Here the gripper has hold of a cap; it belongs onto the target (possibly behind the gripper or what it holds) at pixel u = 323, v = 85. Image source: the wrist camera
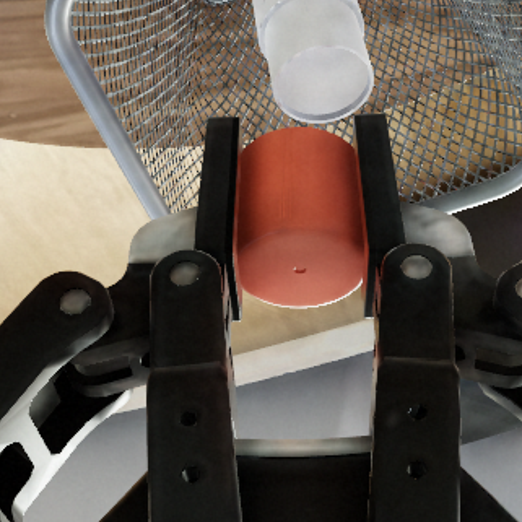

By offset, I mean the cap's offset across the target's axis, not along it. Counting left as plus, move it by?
-9 mm
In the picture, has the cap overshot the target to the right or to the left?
It has overshot to the left.
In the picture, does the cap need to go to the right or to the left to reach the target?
It needs to go to the right.
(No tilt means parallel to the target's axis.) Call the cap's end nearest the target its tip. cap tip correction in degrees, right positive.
-6
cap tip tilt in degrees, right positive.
6
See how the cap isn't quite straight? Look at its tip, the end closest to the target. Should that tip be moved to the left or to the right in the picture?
Left
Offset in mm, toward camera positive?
-4 mm
